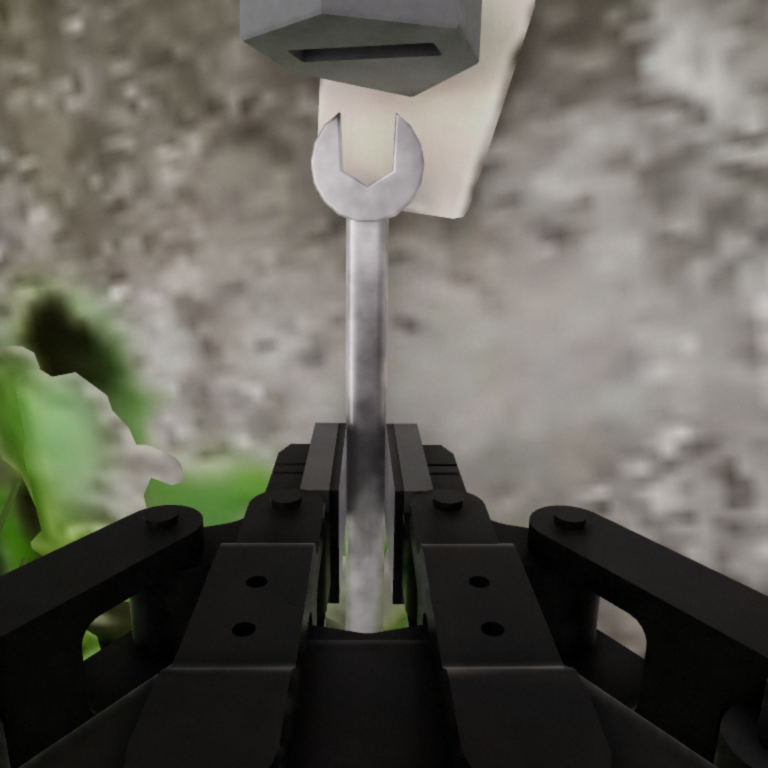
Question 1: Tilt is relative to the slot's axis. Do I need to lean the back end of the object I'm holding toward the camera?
Yes.
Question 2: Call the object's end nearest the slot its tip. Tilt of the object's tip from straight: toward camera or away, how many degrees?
Toward, 2°
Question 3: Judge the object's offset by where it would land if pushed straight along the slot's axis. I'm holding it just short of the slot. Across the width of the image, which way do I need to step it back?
To the left.
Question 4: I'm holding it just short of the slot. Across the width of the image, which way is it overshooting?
To the right.
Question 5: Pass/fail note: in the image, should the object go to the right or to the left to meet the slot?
To the left
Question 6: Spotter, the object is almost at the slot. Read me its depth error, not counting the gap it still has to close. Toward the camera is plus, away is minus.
-13.9 mm
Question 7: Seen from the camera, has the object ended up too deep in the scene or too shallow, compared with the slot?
Too deep
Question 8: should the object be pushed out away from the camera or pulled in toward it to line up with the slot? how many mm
pulled in toward the camera, 13.9 mm
